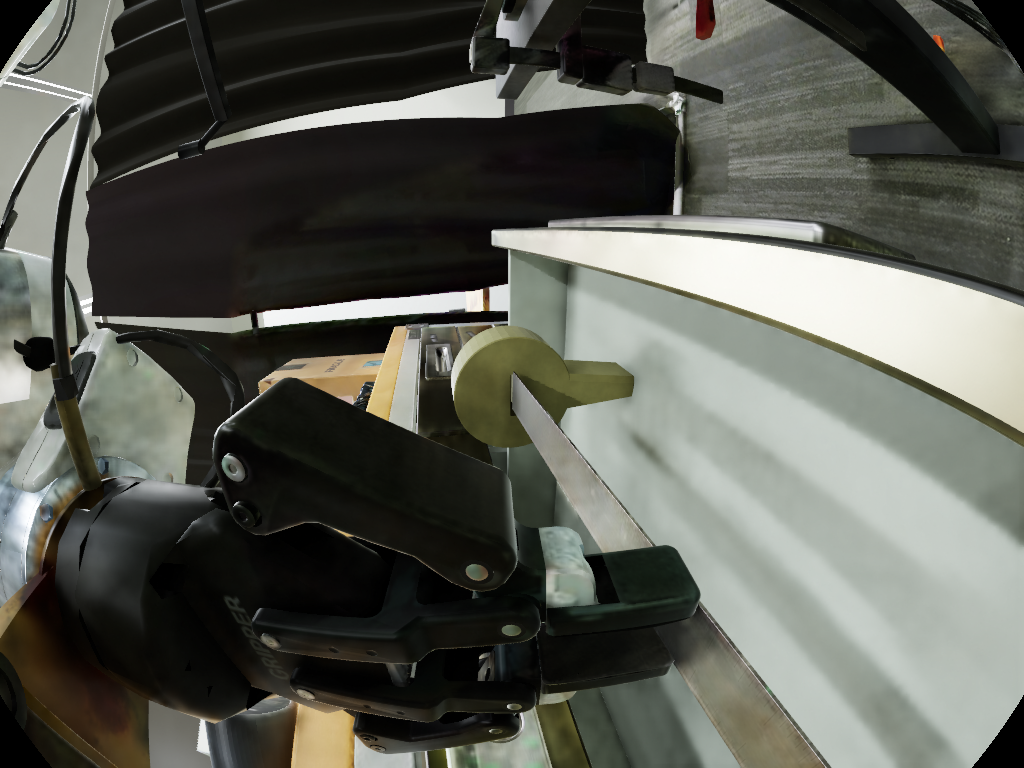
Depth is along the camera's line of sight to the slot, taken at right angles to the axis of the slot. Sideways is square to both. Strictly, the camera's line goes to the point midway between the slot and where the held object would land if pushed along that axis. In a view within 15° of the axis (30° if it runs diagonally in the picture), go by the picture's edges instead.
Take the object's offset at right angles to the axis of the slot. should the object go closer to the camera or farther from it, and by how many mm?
farther from the camera, 5.3 mm
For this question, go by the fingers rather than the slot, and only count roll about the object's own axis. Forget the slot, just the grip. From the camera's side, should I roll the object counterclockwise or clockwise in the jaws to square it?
counterclockwise
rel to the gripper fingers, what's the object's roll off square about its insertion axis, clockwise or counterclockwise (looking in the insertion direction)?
clockwise
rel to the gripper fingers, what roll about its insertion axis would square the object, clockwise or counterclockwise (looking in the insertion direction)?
counterclockwise
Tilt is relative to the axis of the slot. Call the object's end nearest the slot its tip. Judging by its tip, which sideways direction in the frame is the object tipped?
Left
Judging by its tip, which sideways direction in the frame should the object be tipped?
Right
